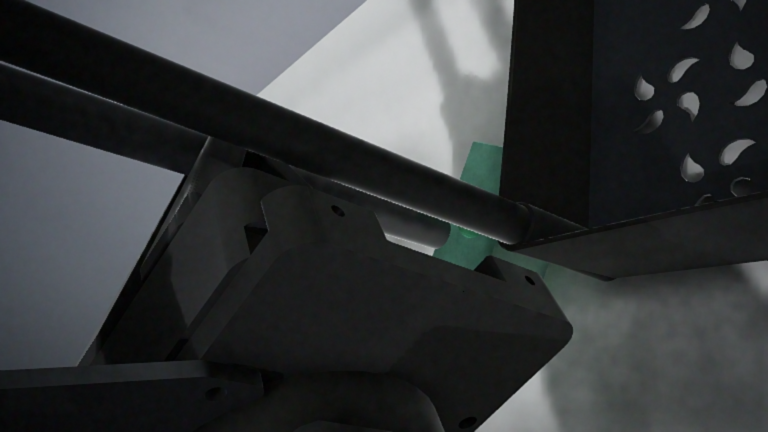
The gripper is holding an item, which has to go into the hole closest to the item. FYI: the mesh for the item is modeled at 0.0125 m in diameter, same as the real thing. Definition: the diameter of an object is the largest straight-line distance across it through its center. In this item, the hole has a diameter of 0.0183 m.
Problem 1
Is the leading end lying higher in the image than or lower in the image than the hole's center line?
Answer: lower

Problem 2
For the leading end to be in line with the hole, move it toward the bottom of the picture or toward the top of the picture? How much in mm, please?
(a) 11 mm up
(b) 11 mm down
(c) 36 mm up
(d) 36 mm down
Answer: a

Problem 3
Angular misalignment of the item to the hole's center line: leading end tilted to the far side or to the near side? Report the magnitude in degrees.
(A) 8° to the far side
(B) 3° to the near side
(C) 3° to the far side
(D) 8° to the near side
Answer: C

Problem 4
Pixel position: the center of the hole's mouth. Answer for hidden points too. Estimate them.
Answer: [475, 213]

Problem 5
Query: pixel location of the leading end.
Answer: [438, 232]

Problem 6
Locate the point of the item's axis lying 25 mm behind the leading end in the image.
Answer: [387, 215]

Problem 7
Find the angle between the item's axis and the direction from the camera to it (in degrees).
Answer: 47

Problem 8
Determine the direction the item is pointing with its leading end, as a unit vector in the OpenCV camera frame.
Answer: [0.74, 0.24, 0.63]

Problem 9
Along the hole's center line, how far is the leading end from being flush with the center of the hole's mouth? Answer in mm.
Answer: 13 mm

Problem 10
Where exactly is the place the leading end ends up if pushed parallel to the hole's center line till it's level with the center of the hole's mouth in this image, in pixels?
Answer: [465, 241]

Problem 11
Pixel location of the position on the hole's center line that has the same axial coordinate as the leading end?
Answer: [448, 203]
